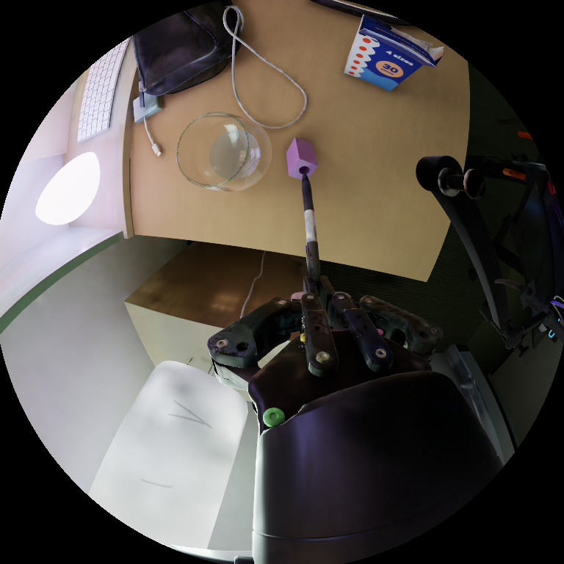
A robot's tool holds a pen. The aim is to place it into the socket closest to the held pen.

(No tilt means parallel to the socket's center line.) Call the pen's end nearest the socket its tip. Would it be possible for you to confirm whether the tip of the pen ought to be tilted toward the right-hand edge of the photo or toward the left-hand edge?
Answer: It ought to be tilted toward the left-hand edge.

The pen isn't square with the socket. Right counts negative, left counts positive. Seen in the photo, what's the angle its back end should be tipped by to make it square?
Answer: -2°

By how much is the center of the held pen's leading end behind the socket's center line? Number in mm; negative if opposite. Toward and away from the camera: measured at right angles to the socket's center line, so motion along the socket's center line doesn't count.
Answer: 0.3

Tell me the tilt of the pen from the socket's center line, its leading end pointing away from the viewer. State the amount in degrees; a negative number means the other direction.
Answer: -11

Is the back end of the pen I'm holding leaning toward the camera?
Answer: No.

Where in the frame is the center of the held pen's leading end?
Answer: [304, 171]

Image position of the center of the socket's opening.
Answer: [304, 170]

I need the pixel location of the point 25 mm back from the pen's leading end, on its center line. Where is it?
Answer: [306, 190]

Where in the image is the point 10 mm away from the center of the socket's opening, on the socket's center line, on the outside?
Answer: [305, 175]

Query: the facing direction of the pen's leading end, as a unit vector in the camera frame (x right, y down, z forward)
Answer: [-0.04, -0.98, 0.17]

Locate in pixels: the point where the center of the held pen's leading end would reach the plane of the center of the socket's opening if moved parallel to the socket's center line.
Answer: [304, 170]

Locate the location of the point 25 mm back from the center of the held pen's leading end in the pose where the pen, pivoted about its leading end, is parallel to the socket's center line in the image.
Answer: [307, 186]
